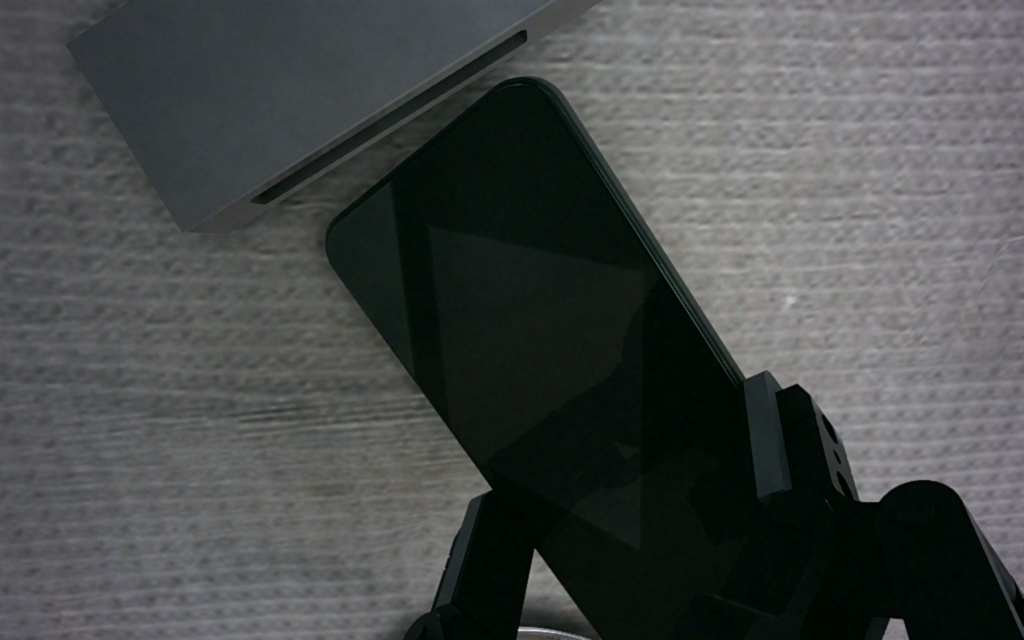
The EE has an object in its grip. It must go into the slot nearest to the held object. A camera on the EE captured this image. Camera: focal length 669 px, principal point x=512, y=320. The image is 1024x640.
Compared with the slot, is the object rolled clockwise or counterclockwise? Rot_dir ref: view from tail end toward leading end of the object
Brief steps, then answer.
Across its leading end, its midline runs from x=327, y=225 to x=515, y=70
Matched to the slot, that would run from x=305, y=232 to x=524, y=74
So it's rolled about 22° counterclockwise
=> counterclockwise
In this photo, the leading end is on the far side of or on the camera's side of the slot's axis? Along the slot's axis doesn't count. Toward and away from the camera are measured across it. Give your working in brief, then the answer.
Leading end at x=412, y=155, slot at x=388, y=121
Gap along the axis ≈ 11.1 mm
Pushed straight in, it lands at x=388, y=114
Its miss has a component of 5.8 px towards the camera
Scale that way ≈ 1.17 px/mm
Offset = 5.8 / 1.17 = 5.0 mm
=> camera's side
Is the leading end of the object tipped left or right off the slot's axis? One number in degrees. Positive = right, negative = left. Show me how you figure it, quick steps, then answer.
Leading end at x=412, y=155
50 mm back along its center line: x=530, y=324
If it were straight, that would be at x=517, y=335
The difference has a component of 16.0 px right
At about 4.05 px/mm, that's 16.0 / 4.05 = 4.0 mm
Its tail end leans asin(4.0 / 50) = 5° that way, so its leading end points left
=> -5
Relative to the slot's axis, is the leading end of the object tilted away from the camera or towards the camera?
towards
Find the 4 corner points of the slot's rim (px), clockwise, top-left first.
x=246, y=202, x=526, y=26, x=527, y=41, x=265, y=204
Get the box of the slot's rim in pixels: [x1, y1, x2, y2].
[246, 26, 527, 204]
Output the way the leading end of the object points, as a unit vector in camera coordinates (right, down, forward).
[-0.57, -0.81, -0.14]
